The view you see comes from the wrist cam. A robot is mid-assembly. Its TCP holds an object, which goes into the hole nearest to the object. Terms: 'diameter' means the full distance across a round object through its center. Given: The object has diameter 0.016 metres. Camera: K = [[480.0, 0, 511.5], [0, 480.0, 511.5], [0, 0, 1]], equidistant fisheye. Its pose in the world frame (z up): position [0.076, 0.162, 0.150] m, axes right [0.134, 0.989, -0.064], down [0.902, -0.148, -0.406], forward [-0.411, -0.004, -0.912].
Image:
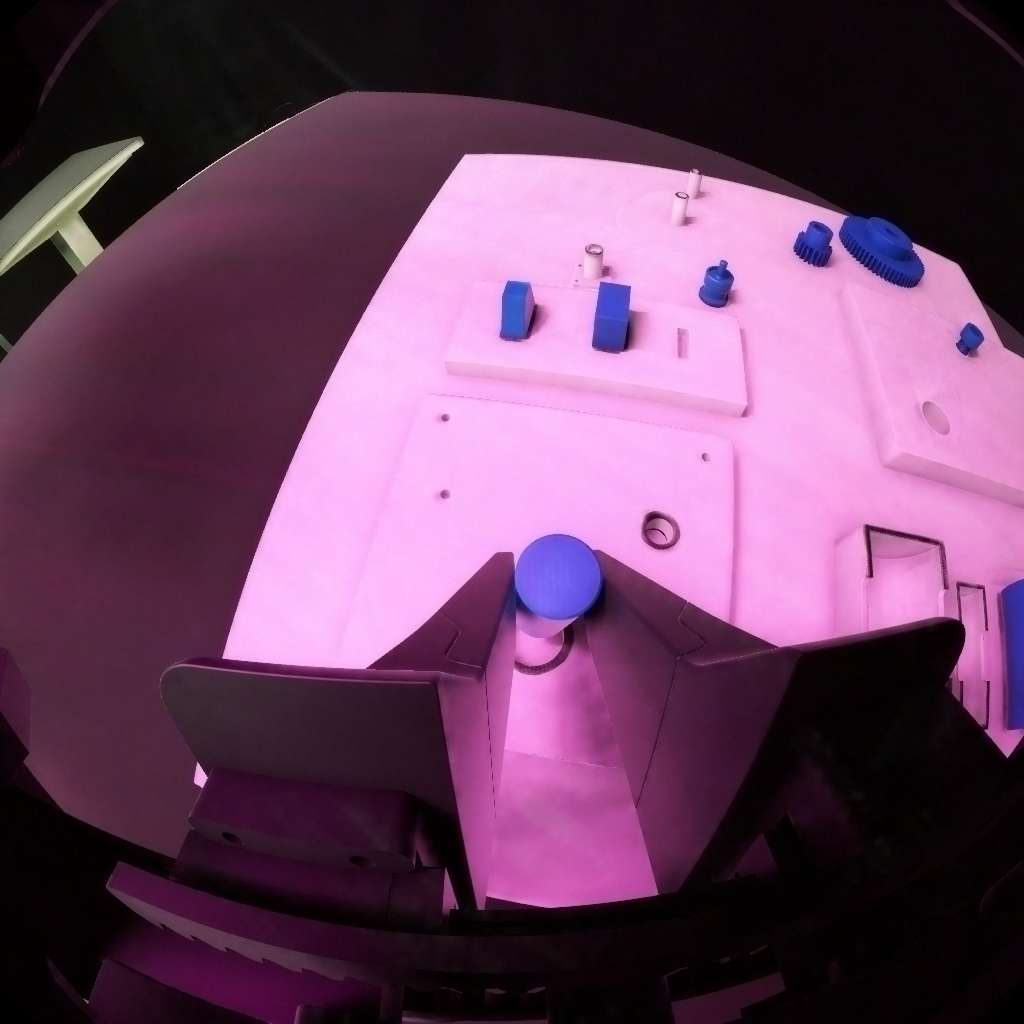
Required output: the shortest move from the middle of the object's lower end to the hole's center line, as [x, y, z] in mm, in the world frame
[6.7, -3.1, 0.0]
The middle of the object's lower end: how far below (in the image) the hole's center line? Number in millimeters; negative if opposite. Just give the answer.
-7
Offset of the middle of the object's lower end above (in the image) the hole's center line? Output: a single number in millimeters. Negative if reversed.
7
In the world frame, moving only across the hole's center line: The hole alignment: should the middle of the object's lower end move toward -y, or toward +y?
-y
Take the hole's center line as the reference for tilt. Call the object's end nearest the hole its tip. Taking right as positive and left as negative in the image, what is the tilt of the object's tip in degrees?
-4.2°
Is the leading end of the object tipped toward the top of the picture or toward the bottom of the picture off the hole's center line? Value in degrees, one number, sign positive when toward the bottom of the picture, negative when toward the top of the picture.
-5.1
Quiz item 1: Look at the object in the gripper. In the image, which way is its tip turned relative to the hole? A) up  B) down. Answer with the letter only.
A
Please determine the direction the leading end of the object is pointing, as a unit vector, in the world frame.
[-0.10, -0.06, -0.99]
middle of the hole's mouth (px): (533, 635)
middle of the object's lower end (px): (540, 609)
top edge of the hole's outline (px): (533, 606)
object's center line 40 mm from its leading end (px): (554, 584)
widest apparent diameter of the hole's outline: 61 px
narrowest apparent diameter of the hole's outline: 59 px
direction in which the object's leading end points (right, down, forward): [-0.01, 0.32, 0.95]
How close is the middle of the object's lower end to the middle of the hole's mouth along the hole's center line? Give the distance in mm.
Unclear when looking along the axis: probably 0 to 13 mm. A side view would help.
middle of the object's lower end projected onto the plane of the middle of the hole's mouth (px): (540, 611)
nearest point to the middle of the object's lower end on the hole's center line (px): (533, 634)
